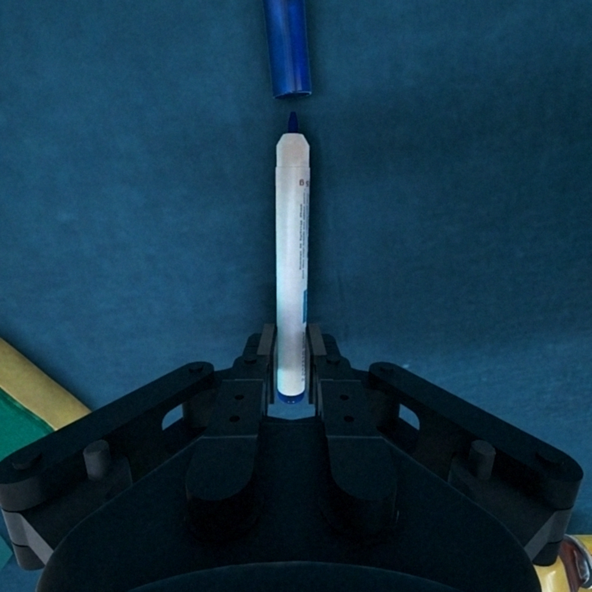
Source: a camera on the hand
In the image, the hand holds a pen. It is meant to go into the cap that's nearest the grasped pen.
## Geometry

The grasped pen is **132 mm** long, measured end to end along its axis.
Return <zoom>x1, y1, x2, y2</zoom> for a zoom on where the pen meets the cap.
<zoom>230, 70, 340, 180</zoom>
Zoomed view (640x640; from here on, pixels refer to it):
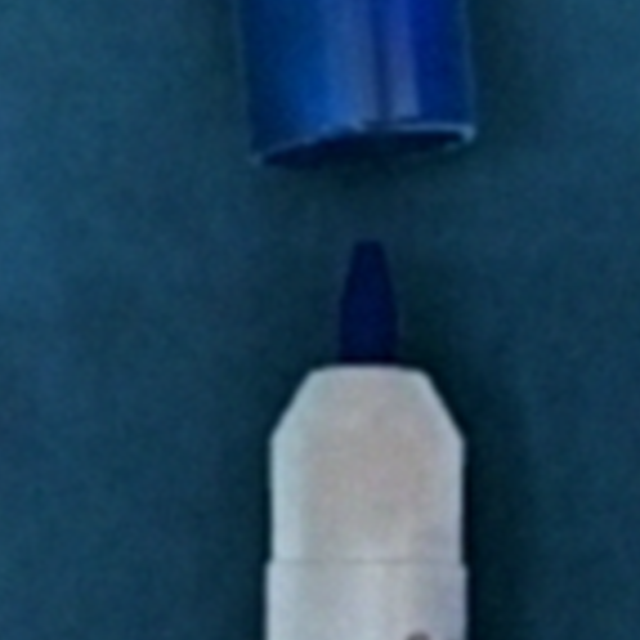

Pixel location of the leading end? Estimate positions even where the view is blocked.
(368, 244)

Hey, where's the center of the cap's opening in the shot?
(362, 149)

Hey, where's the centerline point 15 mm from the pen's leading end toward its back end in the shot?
(366, 487)

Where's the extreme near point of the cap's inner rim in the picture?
(361, 133)

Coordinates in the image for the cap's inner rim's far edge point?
(364, 163)

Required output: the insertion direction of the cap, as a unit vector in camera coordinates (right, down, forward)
[-0.11, -0.90, -0.42]

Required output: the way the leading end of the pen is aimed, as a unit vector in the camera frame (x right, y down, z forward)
[0.01, -0.95, -0.32]

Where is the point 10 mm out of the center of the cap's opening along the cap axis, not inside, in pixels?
(379, 319)

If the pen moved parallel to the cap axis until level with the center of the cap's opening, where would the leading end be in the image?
(359, 149)

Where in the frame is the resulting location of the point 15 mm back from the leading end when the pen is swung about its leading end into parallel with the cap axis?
(391, 487)

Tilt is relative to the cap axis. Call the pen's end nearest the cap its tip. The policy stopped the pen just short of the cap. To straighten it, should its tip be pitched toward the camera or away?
Its tip should be pitched toward the camera.
